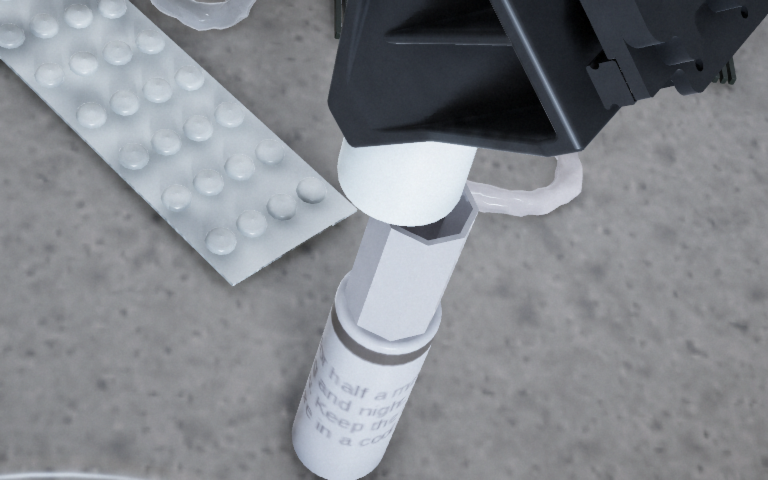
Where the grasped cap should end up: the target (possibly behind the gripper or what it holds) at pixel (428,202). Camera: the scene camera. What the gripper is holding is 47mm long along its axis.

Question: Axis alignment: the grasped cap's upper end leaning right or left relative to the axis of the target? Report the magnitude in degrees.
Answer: 2° left
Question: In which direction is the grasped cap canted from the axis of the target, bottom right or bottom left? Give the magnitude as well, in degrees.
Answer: 2° right
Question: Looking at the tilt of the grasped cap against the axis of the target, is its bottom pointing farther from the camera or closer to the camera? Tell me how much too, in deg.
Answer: 6° closer
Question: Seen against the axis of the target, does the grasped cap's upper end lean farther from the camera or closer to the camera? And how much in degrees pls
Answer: 6° farther
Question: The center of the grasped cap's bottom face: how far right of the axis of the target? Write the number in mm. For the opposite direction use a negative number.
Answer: -8.2
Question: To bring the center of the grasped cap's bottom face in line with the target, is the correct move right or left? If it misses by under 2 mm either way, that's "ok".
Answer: right
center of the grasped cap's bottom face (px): (398, 182)
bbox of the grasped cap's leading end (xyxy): [336, 138, 459, 229]
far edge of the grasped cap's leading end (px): (413, 142)
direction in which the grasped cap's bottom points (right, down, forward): [-0.19, 0.65, 0.73]
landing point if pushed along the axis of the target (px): (394, 192)
